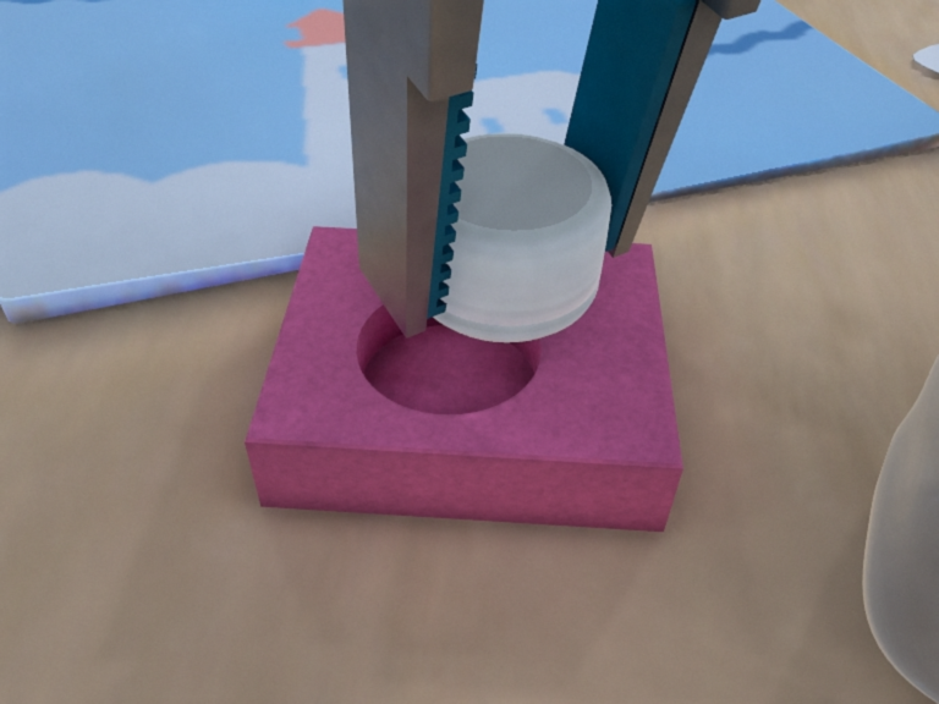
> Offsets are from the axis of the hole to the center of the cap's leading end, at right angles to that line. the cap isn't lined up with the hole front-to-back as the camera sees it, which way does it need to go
back, away from the camera
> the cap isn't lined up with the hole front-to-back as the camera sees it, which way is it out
forward, toward the camera
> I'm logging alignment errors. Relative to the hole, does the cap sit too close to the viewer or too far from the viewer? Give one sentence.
It sits too close to the viewer.
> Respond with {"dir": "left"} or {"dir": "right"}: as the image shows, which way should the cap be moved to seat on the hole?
{"dir": "left"}
